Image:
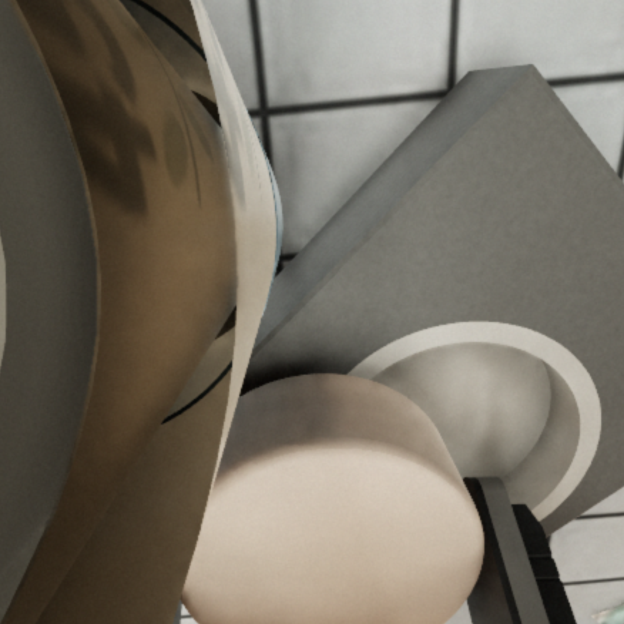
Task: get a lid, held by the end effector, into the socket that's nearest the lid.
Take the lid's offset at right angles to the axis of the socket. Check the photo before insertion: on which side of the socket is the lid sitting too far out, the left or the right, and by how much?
The left, 35 mm
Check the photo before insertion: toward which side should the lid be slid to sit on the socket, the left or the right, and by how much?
The right, 35 mm
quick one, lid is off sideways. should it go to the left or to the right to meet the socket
to the right
